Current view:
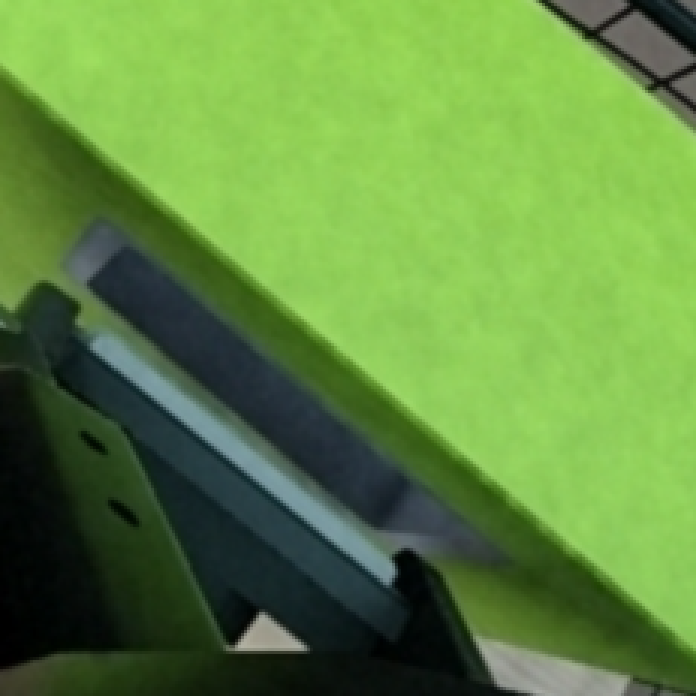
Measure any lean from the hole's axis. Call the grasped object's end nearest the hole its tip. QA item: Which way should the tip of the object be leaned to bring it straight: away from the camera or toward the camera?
The tip should be leaned 12° away from the camera.
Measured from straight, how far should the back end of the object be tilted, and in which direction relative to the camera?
12°, toward the camera
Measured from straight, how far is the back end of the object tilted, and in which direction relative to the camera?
12°, away from the camera
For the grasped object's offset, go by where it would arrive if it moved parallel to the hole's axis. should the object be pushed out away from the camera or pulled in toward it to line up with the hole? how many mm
pushed out away from the camera, 4 mm
